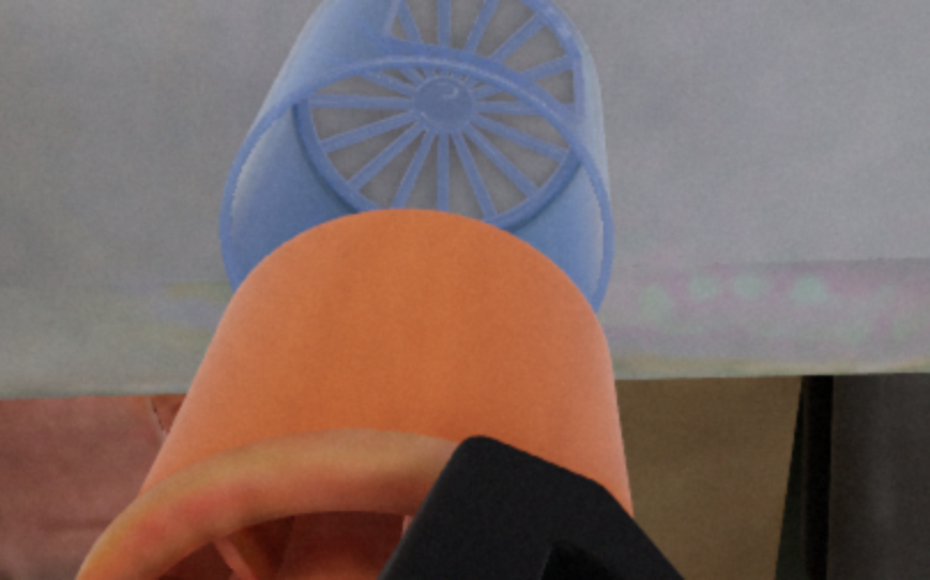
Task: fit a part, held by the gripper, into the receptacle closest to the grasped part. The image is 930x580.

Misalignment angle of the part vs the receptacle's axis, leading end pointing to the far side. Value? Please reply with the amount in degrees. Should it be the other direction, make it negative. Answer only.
-1
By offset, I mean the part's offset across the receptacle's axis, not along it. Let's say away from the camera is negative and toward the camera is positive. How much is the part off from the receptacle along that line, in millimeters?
-2.6 mm
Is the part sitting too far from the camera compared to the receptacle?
Yes
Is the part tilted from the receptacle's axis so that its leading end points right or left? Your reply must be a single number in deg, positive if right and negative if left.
-1
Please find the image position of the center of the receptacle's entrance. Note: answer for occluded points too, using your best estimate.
x=416, y=244
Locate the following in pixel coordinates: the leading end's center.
x=413, y=385
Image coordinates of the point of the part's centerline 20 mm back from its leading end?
x=399, y=483
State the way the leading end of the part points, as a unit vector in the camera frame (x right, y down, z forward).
[0.00, -0.47, 0.88]
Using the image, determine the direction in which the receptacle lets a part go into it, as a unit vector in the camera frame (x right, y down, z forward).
[0.01, -0.46, 0.89]
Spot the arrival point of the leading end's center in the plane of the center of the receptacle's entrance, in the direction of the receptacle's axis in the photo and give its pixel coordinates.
x=433, y=263
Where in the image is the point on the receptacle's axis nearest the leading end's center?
x=393, y=364
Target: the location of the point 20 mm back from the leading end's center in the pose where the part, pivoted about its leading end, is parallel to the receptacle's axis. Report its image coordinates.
x=397, y=481
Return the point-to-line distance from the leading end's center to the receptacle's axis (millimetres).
3.9 mm
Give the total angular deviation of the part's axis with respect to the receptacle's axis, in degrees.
1°
